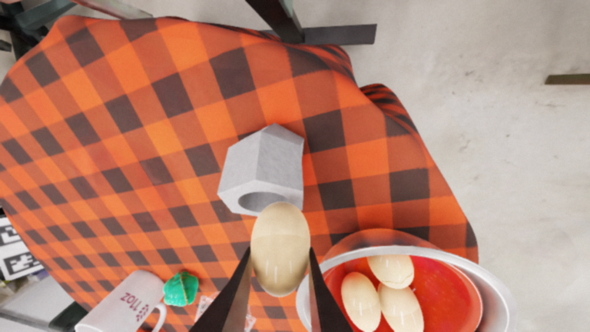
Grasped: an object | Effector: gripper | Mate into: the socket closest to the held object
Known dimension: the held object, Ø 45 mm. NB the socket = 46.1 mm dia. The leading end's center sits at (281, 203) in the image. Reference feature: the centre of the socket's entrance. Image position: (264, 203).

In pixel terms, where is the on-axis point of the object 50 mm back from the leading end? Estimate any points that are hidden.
(280, 270)

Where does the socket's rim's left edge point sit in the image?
(238, 202)

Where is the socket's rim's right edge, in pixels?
(289, 204)

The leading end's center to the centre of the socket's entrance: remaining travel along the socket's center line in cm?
0.38 cm

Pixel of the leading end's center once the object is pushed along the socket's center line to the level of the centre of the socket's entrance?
(281, 199)

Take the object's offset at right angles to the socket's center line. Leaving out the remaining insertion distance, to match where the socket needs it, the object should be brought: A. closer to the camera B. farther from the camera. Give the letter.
B

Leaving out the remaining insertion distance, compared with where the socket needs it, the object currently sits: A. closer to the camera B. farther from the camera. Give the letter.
A
